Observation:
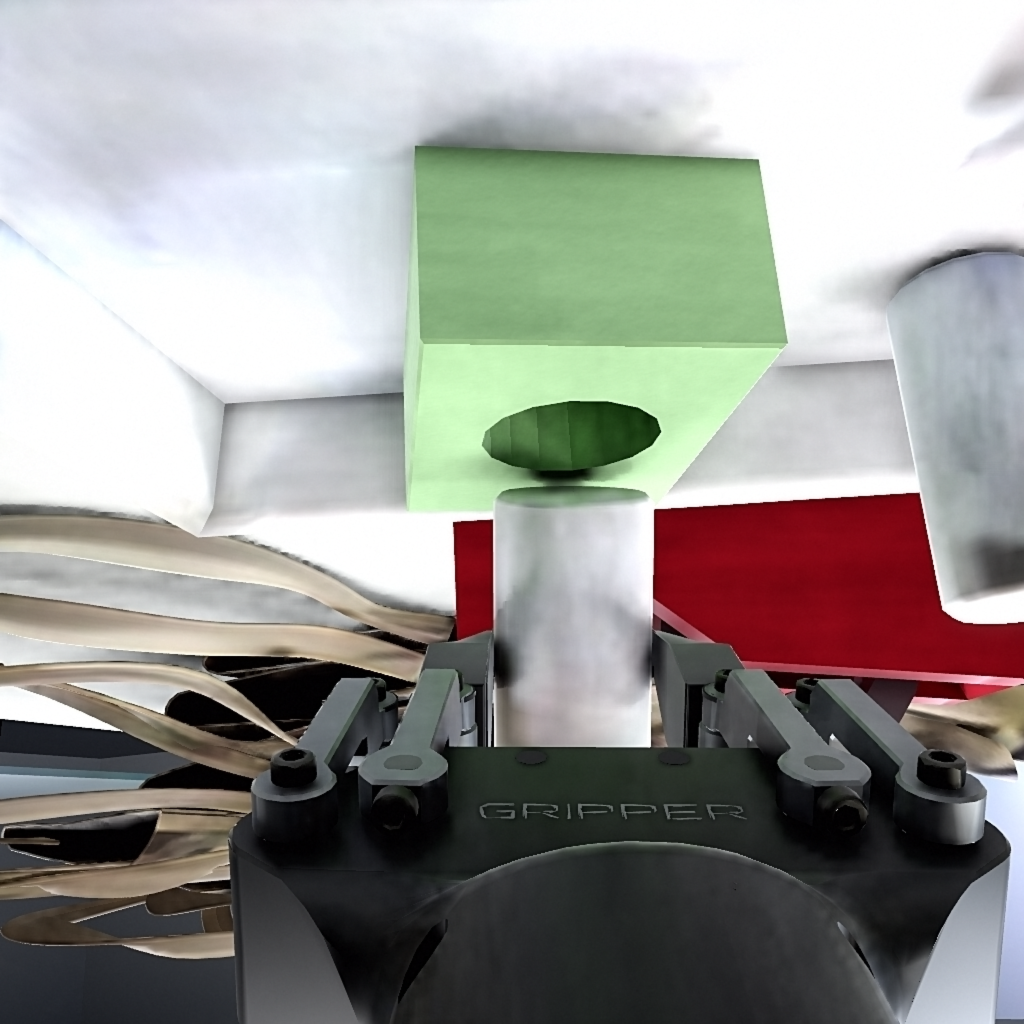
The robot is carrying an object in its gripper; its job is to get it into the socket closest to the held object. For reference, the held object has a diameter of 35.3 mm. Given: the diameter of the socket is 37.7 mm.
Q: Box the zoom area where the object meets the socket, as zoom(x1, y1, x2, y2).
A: zoom(280, 270, 850, 840)
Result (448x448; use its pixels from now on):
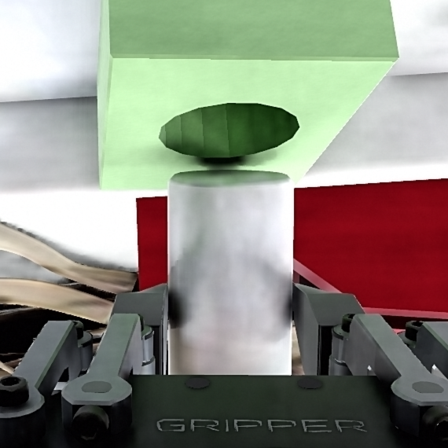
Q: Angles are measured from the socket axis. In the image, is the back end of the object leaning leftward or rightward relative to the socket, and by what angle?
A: Leftward, 5°
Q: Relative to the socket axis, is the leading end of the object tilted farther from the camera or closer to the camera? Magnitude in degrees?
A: Closer, 24°
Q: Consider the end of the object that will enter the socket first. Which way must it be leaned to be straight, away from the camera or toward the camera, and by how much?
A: Away from the camera, 24°
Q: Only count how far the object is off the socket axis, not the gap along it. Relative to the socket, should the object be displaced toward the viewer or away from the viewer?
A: Toward the viewer
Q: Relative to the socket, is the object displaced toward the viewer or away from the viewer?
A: Away from the viewer
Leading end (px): (230, 174)
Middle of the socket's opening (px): (228, 132)
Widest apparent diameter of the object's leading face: 122 px
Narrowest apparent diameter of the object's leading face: 11 px
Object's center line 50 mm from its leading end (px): (229, 344)
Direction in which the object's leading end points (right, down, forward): [0.00, -0.99, -0.11]
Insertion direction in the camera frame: [-0.05, -0.95, 0.32]
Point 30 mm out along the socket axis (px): (237, 239)
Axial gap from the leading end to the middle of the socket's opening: 7.4 mm
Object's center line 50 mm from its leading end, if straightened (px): (244, 351)
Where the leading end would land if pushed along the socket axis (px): (228, 149)
